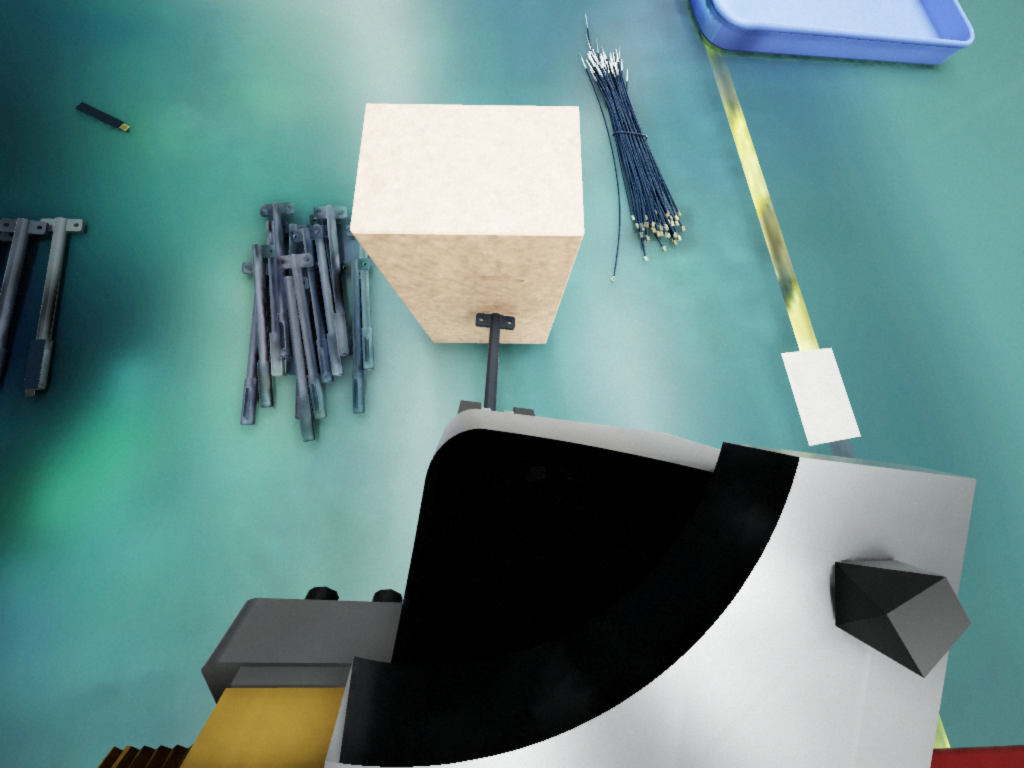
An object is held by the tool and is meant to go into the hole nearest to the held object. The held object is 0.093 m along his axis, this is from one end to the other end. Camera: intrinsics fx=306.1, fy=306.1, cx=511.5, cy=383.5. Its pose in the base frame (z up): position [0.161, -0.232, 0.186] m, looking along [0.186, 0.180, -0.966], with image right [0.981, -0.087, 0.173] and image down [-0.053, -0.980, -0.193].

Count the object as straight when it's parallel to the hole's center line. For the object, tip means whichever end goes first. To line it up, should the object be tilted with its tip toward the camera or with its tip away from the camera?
Tilt it 19° with its tip toward the camera.
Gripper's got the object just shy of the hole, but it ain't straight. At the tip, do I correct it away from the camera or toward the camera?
Toward
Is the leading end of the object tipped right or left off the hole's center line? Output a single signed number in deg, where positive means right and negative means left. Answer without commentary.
2
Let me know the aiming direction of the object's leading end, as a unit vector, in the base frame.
[0.16, 0.93, -0.32]
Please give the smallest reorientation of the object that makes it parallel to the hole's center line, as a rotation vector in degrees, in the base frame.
[18, -2, 4]
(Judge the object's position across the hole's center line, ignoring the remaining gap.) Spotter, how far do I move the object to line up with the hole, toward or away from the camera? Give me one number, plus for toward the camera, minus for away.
-2 mm
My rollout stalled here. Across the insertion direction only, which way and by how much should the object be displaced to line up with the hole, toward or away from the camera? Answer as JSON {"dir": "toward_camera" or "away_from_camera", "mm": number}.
{"dir": "away_from_camera", "mm": 2}
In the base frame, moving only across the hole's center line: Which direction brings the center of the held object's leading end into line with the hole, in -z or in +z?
-z
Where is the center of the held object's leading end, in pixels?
(495, 315)
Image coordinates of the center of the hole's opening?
(501, 312)
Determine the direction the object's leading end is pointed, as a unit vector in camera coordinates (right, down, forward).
[0.02, -0.86, 0.51]
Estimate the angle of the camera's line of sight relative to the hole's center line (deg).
66 deg
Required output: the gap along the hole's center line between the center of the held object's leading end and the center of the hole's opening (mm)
2 mm
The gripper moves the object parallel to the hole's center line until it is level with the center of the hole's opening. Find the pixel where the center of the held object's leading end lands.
(495, 310)
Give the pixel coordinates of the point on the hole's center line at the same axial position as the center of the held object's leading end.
(500, 316)
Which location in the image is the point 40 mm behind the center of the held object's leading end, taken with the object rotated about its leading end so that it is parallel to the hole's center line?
(494, 399)
